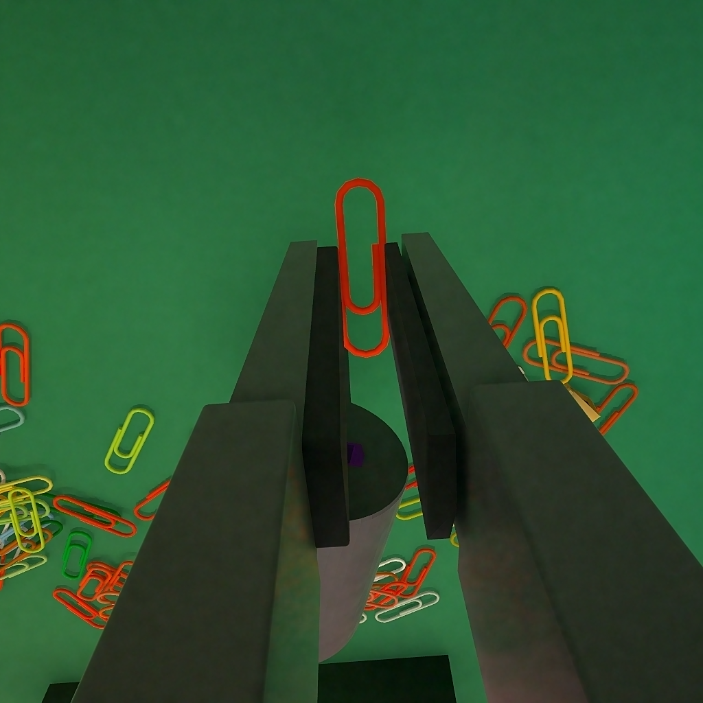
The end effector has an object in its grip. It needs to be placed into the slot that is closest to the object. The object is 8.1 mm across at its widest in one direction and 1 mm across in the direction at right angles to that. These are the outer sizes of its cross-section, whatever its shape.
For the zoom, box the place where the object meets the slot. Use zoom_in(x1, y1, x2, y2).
zoom_in(200, 120, 600, 520)
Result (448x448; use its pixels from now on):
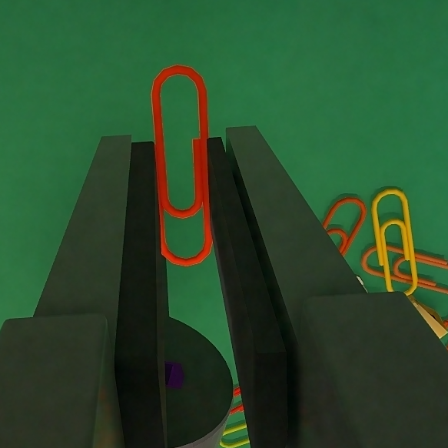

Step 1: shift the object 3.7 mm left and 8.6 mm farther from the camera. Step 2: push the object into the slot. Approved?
No. That move goes the wrong way. Tilt the object's rear end 16 degrees right and 11 degrees closer to the camera, pivoting on its leading end. Turn it 6 degrees counterclockwise, as seen from its rear end. Shift the object 3.7 mm left and 8.6 mm closer to the camera. Then guide it straight in.

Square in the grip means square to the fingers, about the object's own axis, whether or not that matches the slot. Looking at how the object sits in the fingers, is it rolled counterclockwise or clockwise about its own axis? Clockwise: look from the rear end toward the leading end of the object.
clockwise
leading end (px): (186, 266)
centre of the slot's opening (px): (137, 369)
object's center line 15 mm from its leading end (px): (179, 163)
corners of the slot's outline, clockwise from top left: (99, 353), (175, 365), (175, 385), (96, 374)
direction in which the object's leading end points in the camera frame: [0.07, 0.93, 0.35]
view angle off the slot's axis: 47 degrees
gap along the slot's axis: 13.6 mm
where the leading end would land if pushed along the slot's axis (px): (169, 338)
